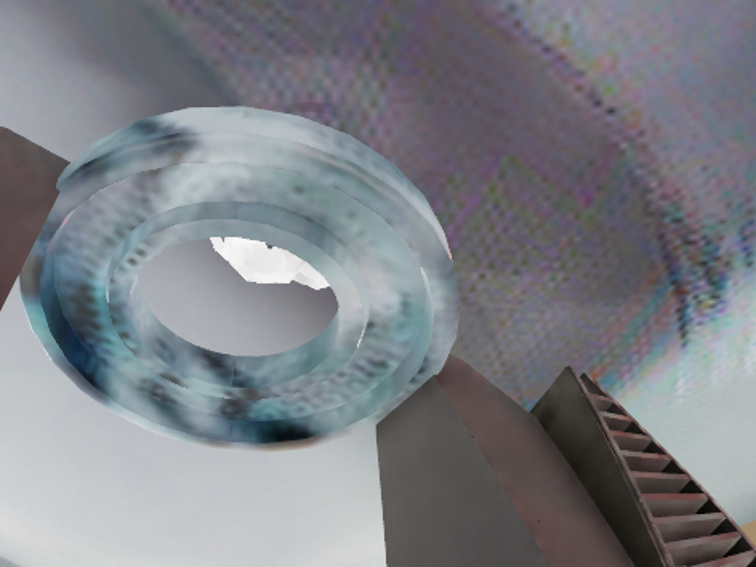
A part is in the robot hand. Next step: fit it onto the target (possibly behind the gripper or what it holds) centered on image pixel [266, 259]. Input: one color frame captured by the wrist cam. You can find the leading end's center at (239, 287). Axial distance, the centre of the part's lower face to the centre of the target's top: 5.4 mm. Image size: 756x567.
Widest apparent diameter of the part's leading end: 419 px
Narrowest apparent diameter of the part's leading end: 307 px
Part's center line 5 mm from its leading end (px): (233, 319)
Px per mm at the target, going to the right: 8.6
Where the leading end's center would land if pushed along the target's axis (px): (247, 253)
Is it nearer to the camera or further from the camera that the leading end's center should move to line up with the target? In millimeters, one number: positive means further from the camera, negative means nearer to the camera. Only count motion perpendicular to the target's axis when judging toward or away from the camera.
0.3
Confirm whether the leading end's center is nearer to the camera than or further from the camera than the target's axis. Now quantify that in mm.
0.3 mm nearer
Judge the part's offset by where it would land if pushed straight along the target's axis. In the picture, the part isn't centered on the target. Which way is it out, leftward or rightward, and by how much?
Leftward, 2.3 mm
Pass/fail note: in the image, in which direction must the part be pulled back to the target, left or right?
Right
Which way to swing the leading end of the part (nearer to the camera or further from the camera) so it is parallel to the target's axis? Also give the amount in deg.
5° nearer
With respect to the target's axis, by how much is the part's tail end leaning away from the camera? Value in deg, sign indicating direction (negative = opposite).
-5
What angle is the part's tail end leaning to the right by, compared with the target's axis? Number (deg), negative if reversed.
3
